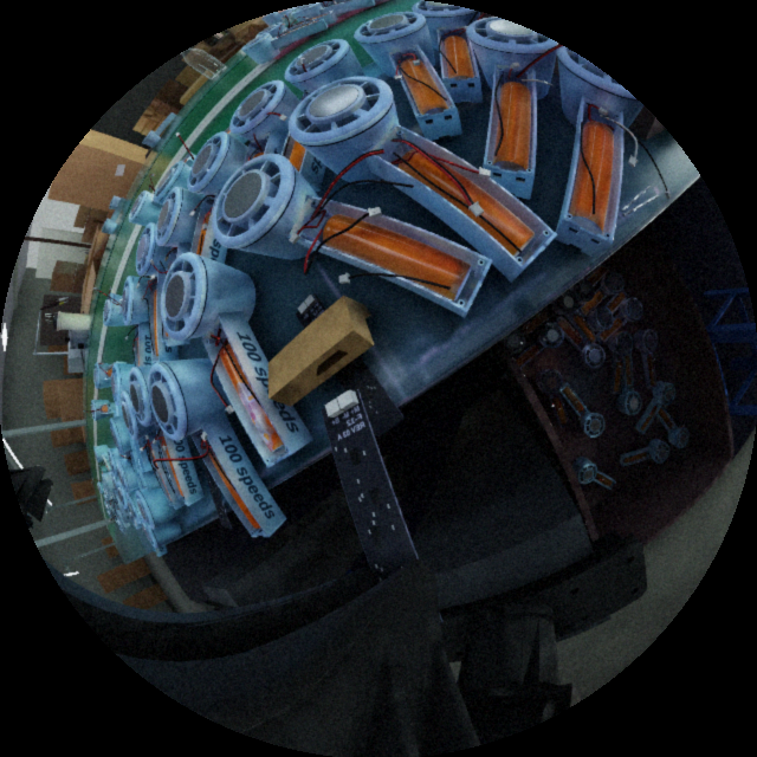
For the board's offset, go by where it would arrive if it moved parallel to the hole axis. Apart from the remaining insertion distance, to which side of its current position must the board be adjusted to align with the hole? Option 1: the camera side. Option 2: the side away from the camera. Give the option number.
2

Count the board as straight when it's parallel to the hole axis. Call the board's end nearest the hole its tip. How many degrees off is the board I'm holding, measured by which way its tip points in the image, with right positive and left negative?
-4°

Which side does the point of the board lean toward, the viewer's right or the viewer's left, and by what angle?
The viewer's left, 4°

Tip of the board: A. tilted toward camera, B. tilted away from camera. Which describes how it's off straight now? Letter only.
A

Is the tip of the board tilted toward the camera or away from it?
toward
